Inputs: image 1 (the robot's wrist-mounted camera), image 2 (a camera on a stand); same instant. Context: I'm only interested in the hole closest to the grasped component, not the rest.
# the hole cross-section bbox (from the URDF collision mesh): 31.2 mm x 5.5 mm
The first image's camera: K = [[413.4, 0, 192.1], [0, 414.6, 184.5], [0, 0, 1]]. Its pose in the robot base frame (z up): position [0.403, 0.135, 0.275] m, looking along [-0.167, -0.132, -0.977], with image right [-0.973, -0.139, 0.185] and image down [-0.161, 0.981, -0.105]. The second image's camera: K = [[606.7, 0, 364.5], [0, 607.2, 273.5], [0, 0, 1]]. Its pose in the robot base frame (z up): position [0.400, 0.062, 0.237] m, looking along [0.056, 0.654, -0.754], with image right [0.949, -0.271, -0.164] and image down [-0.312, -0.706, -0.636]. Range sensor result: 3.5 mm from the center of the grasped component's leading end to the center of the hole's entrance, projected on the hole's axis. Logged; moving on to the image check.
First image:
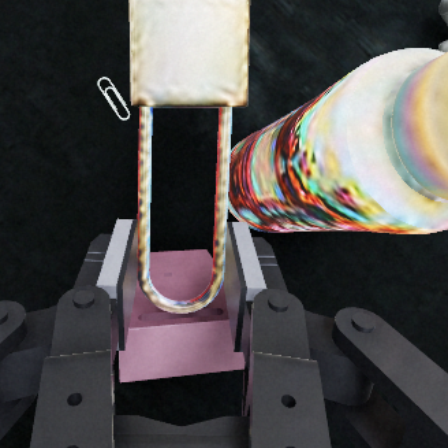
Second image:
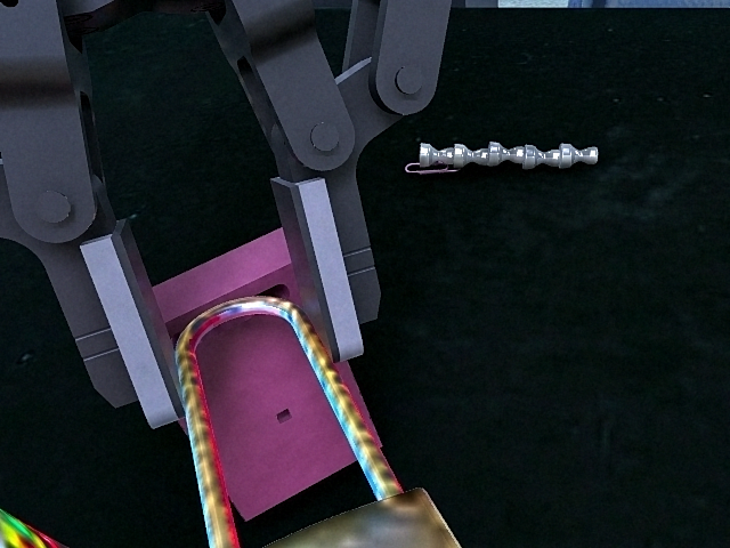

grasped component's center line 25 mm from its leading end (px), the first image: (180, 242)
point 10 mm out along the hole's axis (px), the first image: (181, 288)
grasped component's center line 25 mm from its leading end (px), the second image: (255, 366)
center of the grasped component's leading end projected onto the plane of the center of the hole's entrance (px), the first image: (180, 322)
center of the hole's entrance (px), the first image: (181, 314)
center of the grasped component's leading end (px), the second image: (230, 305)
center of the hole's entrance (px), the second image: (231, 317)
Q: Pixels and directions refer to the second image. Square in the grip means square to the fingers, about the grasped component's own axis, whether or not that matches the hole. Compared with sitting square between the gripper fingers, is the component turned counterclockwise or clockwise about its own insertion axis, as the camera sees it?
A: Clockwise
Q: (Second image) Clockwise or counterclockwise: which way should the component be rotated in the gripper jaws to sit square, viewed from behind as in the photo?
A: Counterclockwise
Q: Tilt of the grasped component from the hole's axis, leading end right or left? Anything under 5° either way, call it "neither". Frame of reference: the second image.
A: neither
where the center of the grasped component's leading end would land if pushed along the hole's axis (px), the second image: (227, 298)
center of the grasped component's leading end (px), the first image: (180, 312)
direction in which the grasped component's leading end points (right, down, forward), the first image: [0.00, 0.99, 0.14]
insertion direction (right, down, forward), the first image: [-0.01, 0.98, 0.18]
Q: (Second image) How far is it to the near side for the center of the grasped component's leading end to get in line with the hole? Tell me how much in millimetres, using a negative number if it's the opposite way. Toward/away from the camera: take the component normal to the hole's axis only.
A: -5.4
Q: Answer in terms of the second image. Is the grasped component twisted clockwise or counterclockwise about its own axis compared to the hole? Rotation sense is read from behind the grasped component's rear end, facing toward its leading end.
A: clockwise
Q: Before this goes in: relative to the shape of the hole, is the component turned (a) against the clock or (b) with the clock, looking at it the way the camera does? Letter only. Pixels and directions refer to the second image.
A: b
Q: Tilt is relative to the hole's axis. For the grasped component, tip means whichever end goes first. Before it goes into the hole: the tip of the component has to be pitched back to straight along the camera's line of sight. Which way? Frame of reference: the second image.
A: Away from the lens
